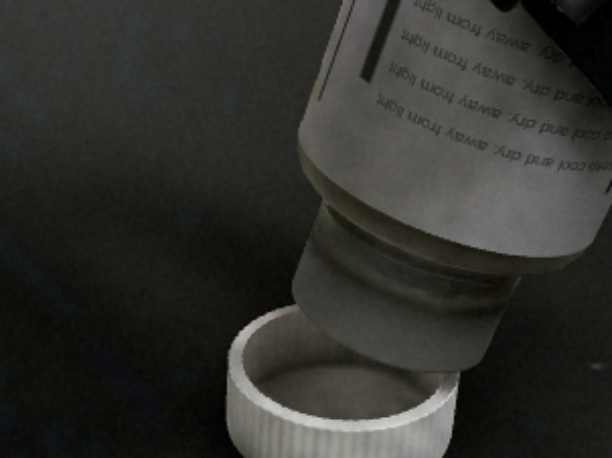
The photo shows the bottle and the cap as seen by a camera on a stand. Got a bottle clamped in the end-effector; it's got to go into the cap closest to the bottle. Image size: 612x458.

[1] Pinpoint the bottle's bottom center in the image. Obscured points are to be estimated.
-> (388, 314)
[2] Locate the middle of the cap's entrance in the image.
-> (342, 360)
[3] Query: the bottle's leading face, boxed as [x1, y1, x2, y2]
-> [292, 261, 485, 373]
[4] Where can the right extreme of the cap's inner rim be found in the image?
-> (446, 369)
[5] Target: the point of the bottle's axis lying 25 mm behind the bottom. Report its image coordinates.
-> (442, 186)
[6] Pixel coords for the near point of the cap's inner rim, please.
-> (336, 420)
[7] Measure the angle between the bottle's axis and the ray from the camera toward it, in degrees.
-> 64
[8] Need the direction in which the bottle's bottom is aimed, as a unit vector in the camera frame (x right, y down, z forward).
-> [-0.25, 0.81, 0.53]
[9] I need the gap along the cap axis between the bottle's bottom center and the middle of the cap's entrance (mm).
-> 7.6
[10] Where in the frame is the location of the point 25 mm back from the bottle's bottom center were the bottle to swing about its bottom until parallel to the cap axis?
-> (401, 184)
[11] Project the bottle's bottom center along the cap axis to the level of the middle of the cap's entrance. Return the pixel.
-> (384, 351)
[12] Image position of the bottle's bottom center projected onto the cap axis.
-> (345, 323)
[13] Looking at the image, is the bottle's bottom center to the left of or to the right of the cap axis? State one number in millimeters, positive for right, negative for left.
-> 7.1
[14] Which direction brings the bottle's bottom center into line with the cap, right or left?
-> Left
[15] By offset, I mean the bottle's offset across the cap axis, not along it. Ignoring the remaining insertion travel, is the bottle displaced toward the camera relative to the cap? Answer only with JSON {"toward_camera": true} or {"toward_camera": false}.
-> {"toward_camera": false}
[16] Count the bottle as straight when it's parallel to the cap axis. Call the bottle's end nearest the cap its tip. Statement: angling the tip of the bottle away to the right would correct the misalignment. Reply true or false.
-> true
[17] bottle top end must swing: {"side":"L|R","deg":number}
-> {"side":"L","deg":15}
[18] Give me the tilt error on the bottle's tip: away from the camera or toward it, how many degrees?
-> Toward the camera, 5°
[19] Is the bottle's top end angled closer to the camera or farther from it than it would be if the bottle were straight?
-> It's angled farther from the camera.
